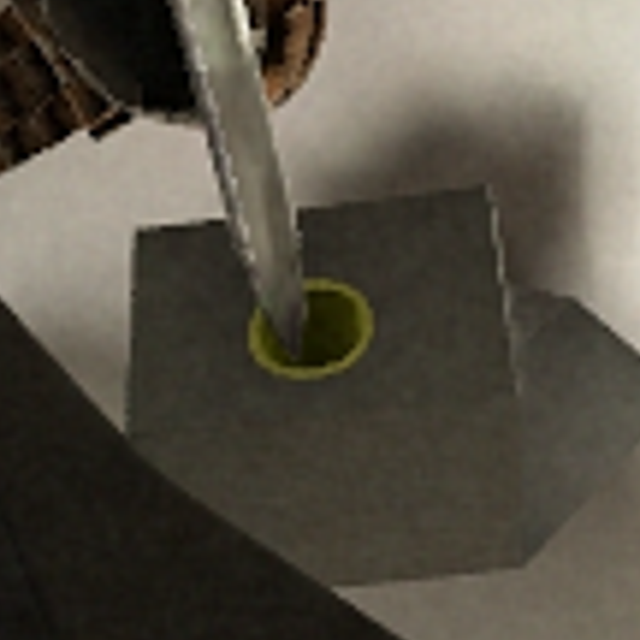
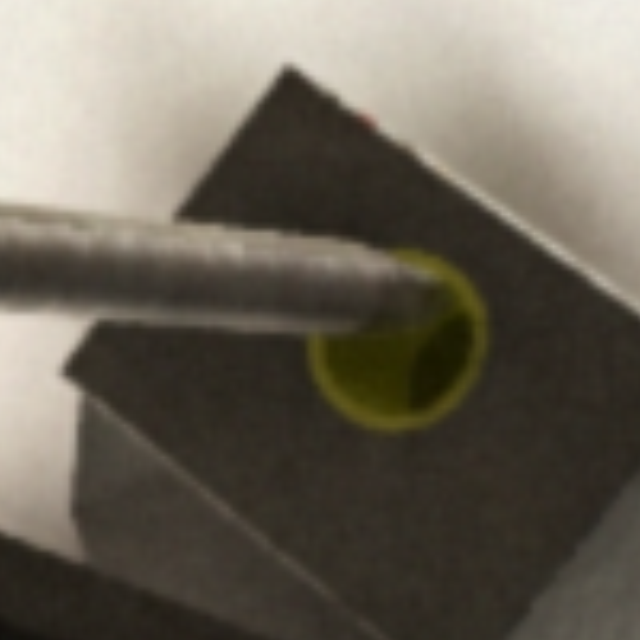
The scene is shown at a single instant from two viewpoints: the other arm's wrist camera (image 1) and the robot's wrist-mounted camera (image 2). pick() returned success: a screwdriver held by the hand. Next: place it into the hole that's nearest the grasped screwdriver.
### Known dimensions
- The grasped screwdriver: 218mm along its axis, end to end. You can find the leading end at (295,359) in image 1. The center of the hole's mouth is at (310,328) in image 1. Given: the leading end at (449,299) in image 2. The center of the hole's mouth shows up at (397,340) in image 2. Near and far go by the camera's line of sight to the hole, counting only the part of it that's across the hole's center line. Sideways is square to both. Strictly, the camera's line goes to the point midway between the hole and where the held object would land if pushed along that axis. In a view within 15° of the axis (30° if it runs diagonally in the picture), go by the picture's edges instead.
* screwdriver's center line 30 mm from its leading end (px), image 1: (226,81)
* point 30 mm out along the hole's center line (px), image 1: (269,86)
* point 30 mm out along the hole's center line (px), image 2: (194,230)
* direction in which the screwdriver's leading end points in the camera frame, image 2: [0.63, 0.07, 0.77]
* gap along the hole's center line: 0.7 mm
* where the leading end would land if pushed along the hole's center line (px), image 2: (453,301)
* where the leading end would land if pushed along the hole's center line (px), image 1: (296,364)
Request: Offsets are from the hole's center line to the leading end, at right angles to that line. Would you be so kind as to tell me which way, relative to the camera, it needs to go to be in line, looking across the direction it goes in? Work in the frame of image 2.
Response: Away from the camera
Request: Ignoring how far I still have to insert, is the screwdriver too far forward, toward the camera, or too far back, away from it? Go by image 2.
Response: It's too far forward.
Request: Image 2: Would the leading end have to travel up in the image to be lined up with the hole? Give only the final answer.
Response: no
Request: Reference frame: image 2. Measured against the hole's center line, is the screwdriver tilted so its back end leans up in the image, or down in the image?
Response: down
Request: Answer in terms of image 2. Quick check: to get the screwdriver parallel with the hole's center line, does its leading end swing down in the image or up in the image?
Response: down
